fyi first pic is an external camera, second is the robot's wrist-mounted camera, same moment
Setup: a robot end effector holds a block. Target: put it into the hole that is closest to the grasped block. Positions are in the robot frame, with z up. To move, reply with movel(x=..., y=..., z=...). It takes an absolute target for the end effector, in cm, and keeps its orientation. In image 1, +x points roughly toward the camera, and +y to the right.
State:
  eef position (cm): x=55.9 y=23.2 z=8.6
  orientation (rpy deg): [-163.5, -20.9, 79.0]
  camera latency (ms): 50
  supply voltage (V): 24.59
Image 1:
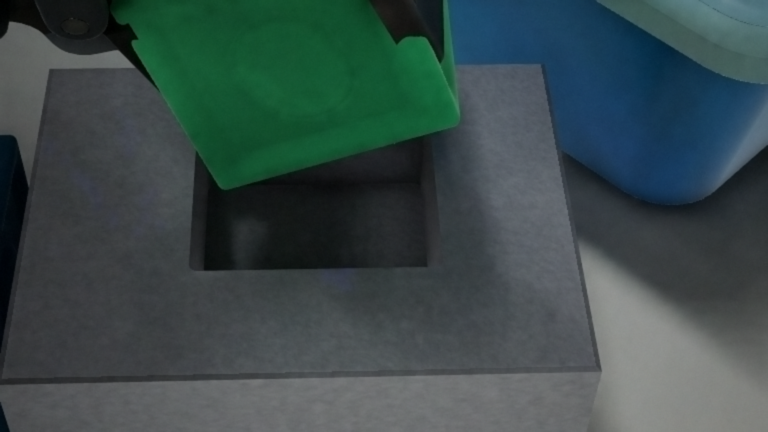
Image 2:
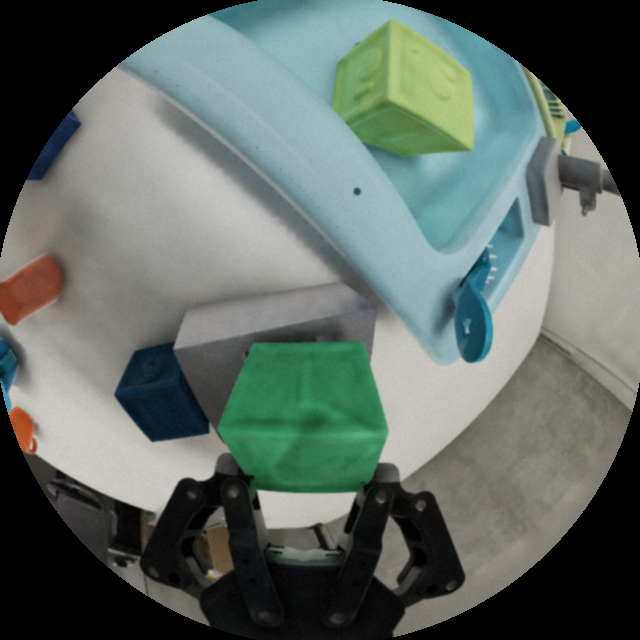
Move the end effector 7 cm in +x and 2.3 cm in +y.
movel(x=62.9, y=25.5, z=8.6)
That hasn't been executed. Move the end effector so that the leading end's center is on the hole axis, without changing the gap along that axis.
movel(x=57.0, y=22.6, z=8.6)
